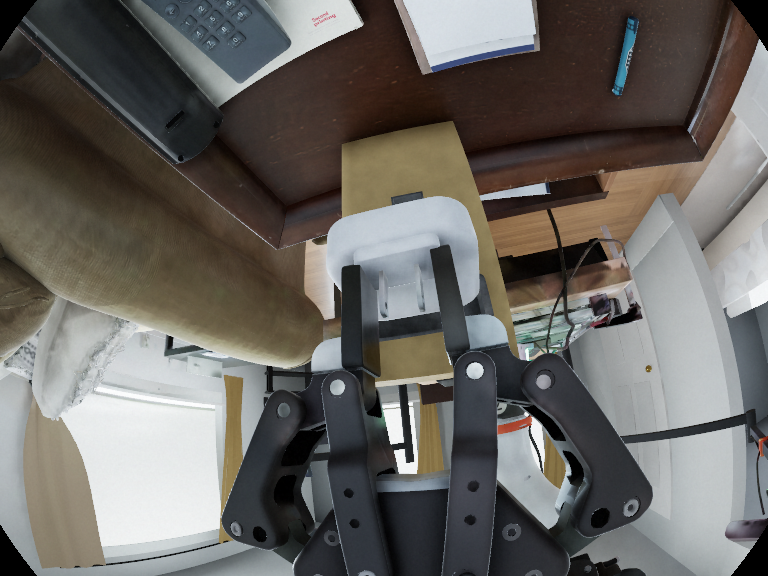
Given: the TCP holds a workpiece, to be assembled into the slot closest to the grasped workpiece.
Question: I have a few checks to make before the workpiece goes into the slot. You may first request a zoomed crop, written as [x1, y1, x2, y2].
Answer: [310, 180, 530, 400]
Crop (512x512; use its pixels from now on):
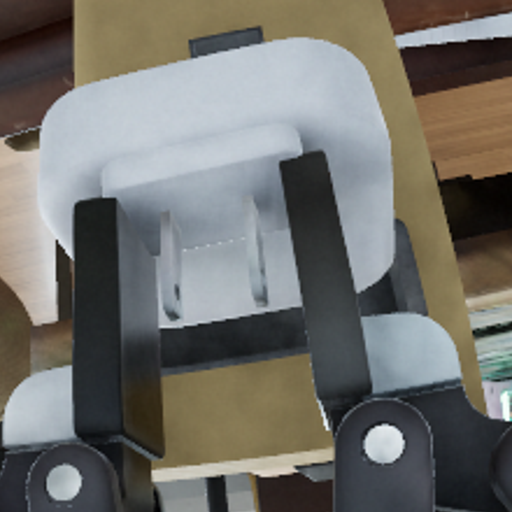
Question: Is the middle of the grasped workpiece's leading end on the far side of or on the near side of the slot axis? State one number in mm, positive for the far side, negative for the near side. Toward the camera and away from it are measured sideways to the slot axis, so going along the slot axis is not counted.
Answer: 2.6
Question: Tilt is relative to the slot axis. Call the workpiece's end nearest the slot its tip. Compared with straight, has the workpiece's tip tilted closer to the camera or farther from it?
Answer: Closer to the camera.
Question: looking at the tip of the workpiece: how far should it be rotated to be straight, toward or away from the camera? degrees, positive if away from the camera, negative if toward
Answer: +7°
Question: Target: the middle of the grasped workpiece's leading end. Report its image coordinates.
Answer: [253, 274]
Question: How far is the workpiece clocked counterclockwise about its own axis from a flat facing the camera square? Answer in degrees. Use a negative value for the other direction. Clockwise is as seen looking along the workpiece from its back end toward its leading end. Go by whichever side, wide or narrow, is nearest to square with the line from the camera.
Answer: -13
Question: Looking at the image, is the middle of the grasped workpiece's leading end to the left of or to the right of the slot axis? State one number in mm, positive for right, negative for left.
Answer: -0.4
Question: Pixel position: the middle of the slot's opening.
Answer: [263, 299]
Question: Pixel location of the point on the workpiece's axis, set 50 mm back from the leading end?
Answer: [200, 139]
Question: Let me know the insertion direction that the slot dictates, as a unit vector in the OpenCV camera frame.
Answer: [0.23, 0.37, 0.90]
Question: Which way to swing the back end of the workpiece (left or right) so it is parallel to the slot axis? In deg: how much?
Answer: 0°
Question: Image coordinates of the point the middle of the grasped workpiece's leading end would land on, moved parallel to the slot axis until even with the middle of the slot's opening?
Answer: [258, 289]
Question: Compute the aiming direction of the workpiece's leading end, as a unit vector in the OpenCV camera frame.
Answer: [0.26, 0.46, 0.85]
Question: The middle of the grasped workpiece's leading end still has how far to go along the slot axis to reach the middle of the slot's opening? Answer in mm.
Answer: 10.8 mm
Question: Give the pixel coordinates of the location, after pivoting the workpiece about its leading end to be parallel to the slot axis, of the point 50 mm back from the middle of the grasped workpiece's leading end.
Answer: [213, 167]
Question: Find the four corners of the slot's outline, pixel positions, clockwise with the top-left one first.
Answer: [126, 268], [390, 225], [411, 330], [133, 372]
